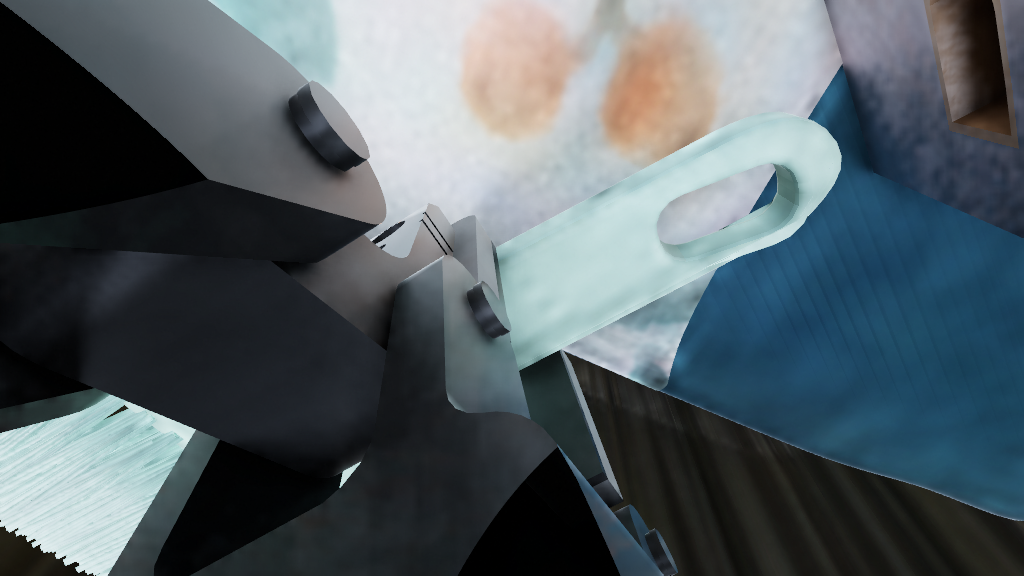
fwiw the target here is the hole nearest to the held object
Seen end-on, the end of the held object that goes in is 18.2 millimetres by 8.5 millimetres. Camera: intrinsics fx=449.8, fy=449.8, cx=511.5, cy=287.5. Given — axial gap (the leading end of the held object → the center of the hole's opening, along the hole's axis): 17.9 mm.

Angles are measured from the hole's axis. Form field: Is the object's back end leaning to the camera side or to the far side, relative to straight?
The back end leans 3° to the camera side.
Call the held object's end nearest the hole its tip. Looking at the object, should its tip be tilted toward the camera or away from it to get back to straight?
toward
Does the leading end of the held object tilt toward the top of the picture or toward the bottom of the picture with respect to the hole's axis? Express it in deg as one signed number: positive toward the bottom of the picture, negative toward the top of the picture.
1
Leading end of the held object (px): (827, 142)
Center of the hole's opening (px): (969, 64)
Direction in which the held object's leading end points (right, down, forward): [0.85, -0.45, -0.27]
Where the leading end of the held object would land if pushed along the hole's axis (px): (967, 66)
